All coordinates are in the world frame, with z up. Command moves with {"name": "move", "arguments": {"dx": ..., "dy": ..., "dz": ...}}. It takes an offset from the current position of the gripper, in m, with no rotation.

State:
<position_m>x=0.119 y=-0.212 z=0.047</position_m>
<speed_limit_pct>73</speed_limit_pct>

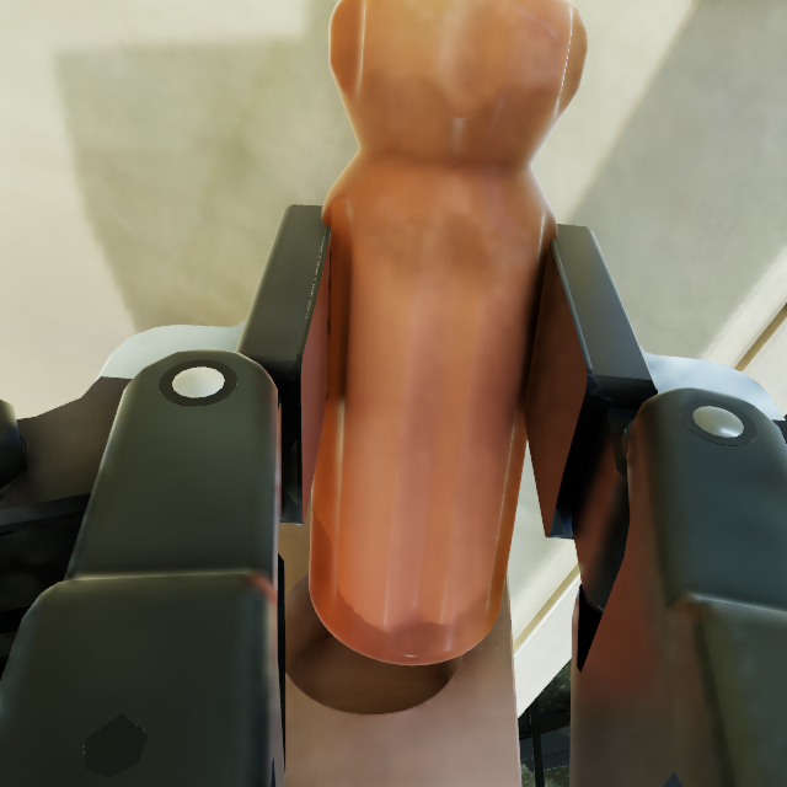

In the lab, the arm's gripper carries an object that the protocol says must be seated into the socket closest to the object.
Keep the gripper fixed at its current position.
{"name": "move", "arguments": {"dx": 0.000, "dy": 0.000, "dz": 0.000}}
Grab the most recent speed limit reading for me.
73%
